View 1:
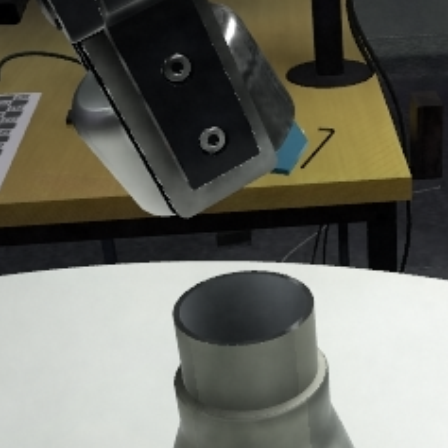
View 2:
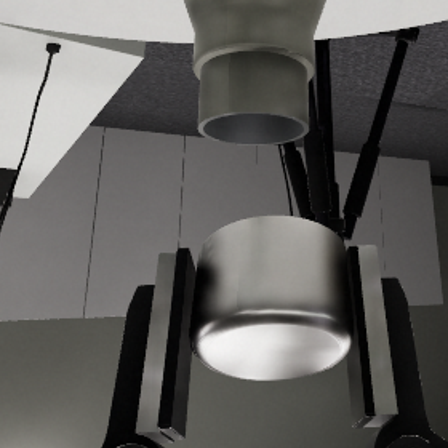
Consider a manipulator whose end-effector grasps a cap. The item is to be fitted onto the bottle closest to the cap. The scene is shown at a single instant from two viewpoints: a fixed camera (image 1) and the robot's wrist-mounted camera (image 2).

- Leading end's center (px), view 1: (217, 154)
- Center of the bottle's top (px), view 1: (243, 305)
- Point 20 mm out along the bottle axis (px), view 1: (234, 227)
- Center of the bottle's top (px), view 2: (254, 130)
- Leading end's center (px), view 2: (273, 254)
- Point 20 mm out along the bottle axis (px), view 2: (253, 199)
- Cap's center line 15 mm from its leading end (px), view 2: (273, 308)
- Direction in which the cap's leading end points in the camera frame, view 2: [-0.05, -0.69, 0.72]
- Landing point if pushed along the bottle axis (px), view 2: (273, 130)
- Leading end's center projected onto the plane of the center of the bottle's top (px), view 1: (234, 294)
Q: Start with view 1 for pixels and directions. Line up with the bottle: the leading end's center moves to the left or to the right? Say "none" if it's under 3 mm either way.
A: none
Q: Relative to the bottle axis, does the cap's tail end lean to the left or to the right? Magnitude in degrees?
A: 26° left
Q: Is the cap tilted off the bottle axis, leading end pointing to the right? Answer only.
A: Yes
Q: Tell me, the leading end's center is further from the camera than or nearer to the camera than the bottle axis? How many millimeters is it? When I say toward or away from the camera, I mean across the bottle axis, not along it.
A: 5.3 mm further
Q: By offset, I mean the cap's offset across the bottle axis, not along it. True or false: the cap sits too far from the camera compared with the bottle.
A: True
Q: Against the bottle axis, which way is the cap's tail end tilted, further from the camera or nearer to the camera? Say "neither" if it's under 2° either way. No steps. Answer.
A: Nearer
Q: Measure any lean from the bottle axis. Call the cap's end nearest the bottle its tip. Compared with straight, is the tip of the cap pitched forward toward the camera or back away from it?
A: The tip is pitched back away from the camera.
